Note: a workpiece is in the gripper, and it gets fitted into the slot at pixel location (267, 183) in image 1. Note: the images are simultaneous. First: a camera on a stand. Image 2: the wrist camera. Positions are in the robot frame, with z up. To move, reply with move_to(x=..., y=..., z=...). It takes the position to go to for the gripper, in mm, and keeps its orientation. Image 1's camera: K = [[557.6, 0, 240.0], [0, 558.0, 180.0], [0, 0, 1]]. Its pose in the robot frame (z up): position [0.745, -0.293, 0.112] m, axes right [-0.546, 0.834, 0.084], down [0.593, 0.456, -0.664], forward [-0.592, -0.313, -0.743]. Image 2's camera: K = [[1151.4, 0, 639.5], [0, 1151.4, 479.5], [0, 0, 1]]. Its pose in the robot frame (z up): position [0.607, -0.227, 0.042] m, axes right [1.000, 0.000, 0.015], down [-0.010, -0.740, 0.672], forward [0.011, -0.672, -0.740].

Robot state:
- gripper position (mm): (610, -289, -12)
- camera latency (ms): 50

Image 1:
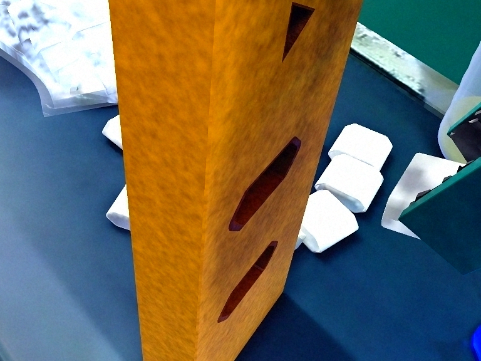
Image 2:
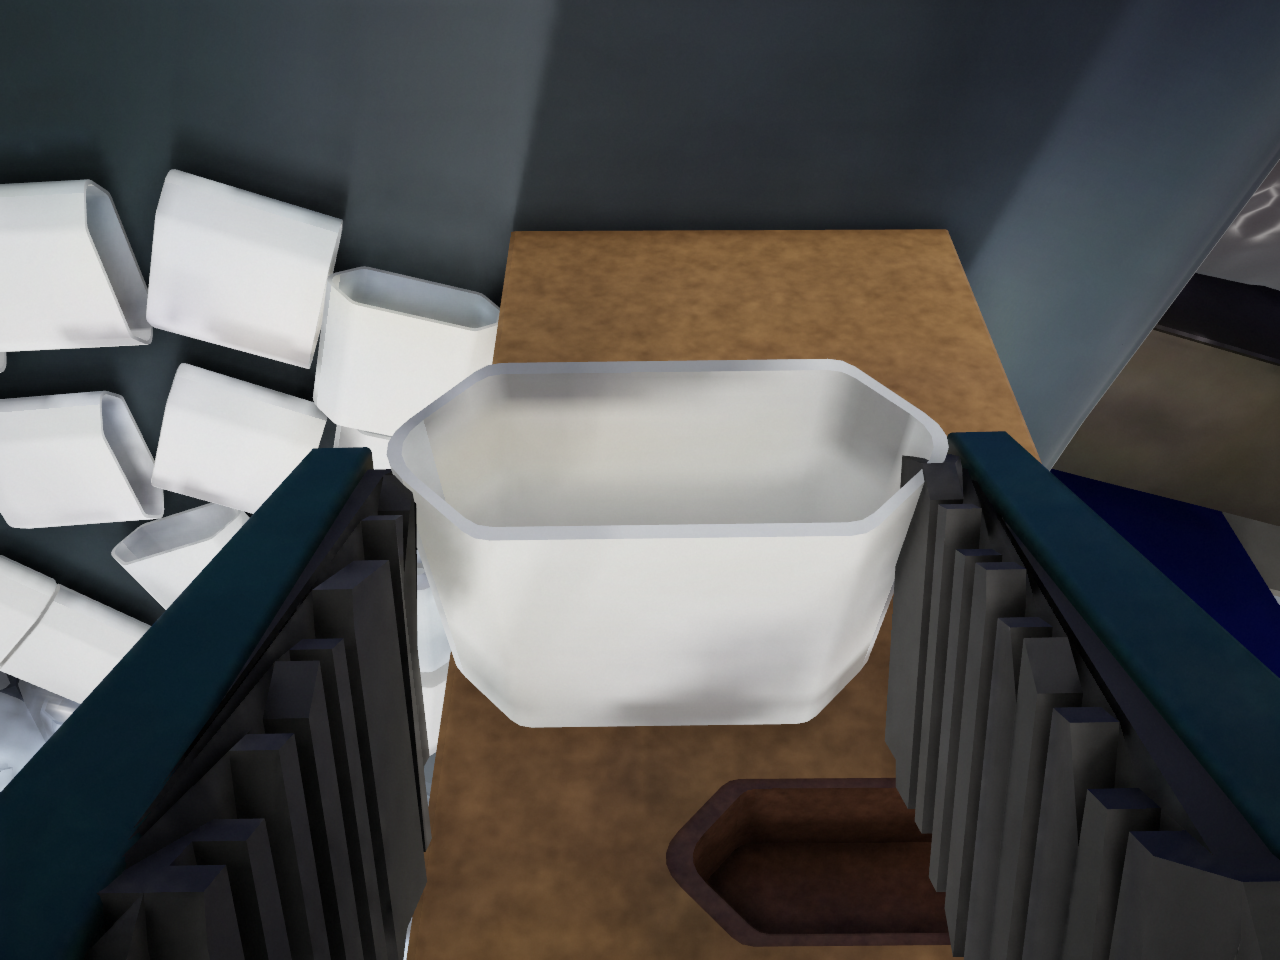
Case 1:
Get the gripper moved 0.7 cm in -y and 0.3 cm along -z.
move_to(x=610, y=-296, z=-15)
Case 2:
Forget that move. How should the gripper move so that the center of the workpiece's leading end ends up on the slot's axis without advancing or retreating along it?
move_to(x=633, y=-289, z=-14)
